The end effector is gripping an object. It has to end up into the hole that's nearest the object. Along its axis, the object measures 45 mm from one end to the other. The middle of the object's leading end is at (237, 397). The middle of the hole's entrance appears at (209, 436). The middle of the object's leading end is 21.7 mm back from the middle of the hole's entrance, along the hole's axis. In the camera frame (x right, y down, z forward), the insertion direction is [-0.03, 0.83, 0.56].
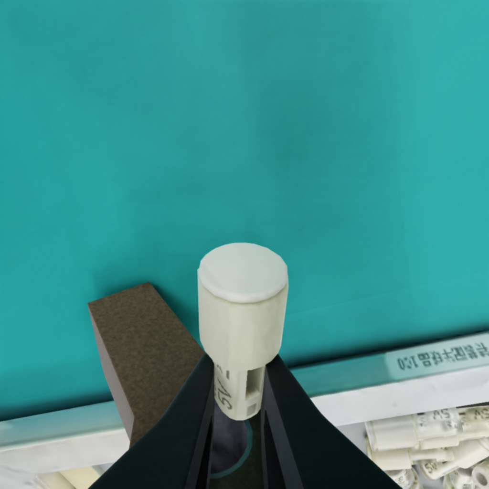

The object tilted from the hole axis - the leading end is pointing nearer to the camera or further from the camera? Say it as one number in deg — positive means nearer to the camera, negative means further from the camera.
0
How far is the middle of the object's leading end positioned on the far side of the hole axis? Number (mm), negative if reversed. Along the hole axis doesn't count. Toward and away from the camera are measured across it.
-2.2
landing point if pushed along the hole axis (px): (235, 442)
